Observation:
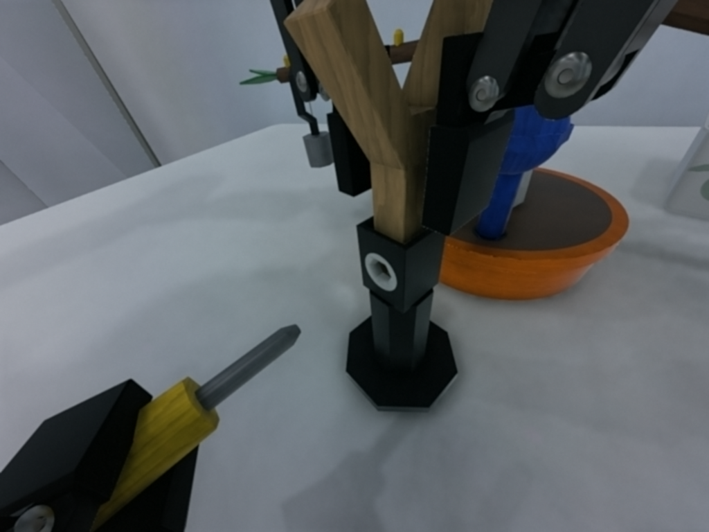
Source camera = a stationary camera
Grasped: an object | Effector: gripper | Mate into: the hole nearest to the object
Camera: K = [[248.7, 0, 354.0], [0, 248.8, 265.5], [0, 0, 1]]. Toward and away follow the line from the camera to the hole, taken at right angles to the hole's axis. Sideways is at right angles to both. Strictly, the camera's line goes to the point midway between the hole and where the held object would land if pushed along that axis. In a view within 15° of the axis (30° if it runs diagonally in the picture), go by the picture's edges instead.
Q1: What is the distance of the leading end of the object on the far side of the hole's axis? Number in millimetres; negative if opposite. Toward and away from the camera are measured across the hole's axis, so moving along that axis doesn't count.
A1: 6.2
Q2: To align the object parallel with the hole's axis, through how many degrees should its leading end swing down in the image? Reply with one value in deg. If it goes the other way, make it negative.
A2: 1.9
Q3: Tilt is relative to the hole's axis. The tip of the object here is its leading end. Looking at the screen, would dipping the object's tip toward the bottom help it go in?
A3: Yes
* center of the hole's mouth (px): (380, 272)
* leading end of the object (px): (298, 327)
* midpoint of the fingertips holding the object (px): (131, 431)
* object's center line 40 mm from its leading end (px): (149, 441)
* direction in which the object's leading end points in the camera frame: [0.73, -0.52, 0.44]
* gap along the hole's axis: 29.9 mm
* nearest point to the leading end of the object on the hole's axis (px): (302, 327)
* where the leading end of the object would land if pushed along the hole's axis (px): (371, 275)
